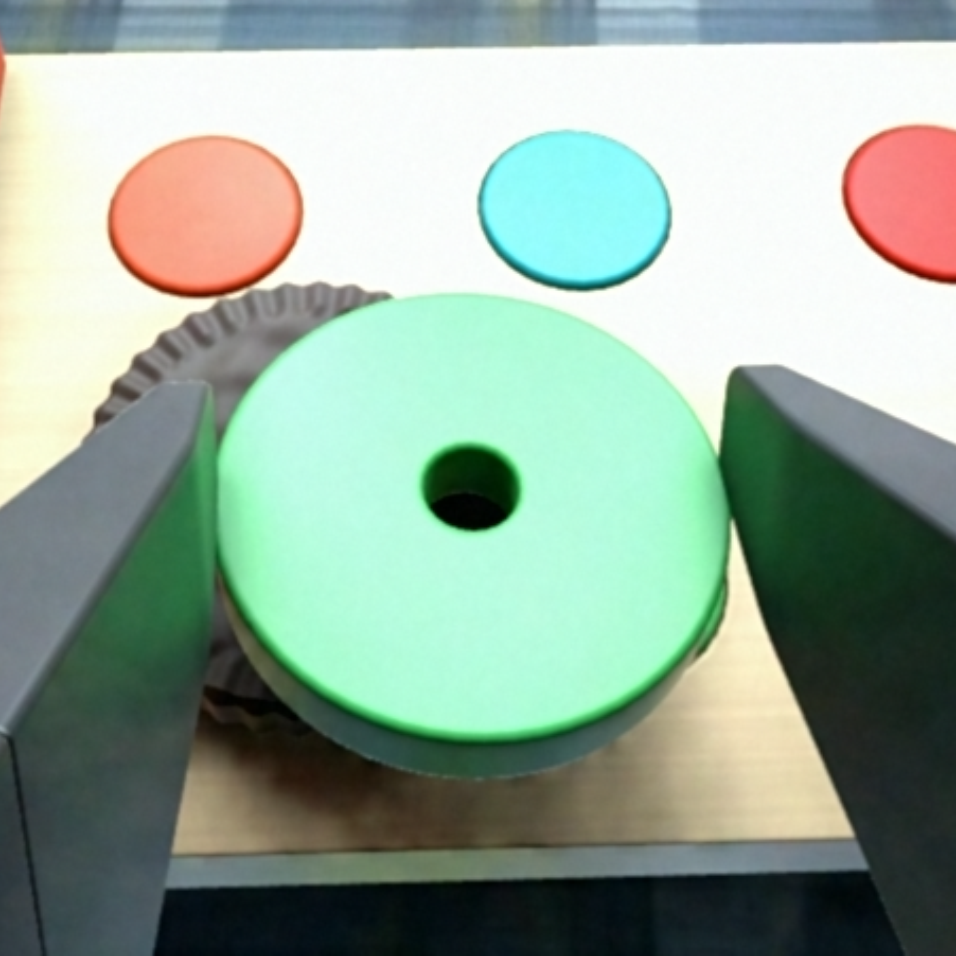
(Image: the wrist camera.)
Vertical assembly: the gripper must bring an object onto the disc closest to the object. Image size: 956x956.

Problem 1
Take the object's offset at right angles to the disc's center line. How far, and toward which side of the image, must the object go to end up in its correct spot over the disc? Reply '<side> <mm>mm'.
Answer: left 14mm
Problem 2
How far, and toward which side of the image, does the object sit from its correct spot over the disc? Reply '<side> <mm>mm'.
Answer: right 14mm
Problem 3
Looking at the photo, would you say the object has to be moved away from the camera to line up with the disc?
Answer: Yes
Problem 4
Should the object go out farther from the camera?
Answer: Yes
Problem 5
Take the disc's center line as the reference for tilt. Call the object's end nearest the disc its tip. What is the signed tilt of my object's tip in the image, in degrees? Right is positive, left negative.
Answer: -2°
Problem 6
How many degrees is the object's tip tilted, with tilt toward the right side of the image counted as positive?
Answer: -2°
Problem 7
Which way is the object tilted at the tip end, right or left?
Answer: Left
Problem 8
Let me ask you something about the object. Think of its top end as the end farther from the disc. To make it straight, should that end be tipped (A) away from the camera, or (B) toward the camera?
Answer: B
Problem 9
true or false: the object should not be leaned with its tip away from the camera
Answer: false
